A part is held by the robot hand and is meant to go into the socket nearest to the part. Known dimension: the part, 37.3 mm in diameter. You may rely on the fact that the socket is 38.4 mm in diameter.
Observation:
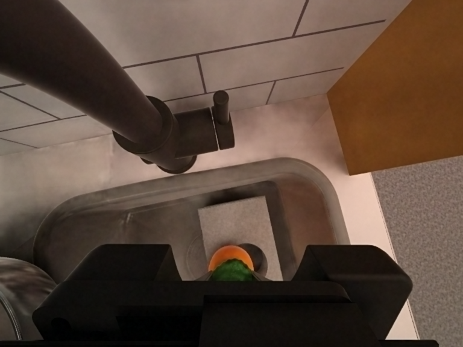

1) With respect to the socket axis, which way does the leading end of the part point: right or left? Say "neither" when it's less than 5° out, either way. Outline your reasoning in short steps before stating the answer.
Leading end at (231, 266)
30 mm back along its center line: (231, 278)
If it were straight, that would be at (231, 281)
The difference has a component of 0.2 px left
At about 1.37 px/mm, that's 0.2 / 1.37 = 0.1 mm
Its tail end leans asin(0.1 / 30) = 0° that way
Answer: neither
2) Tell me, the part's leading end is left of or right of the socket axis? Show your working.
Leading end at (231, 266), socket at (246, 265)
Gap along the axis ≈ 1.4 mm
Pushed straight in, it lands at (231, 266)
Its miss has a component of 15.0 px left
Scale that way ≈ 1.13 px/mm
Offset = 15.0 / 1.13 = 13.3 mm
Answer: left
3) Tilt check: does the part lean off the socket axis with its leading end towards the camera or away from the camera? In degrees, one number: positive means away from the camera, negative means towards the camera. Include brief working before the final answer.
If it were straight, the part would be seen about 18° from end-on
It's seen about 15° from end-on
Its tail end leans 18 - 15 = 3° towards the camera, so its leading end points away from the camera
Answer: 3
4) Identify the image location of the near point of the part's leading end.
(228, 244)
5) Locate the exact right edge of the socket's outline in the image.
(267, 262)
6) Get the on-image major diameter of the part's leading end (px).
44 px
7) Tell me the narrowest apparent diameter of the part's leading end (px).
42 px
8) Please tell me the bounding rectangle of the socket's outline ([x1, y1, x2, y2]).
[224, 243, 267, 288]
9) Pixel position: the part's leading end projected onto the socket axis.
(246, 266)
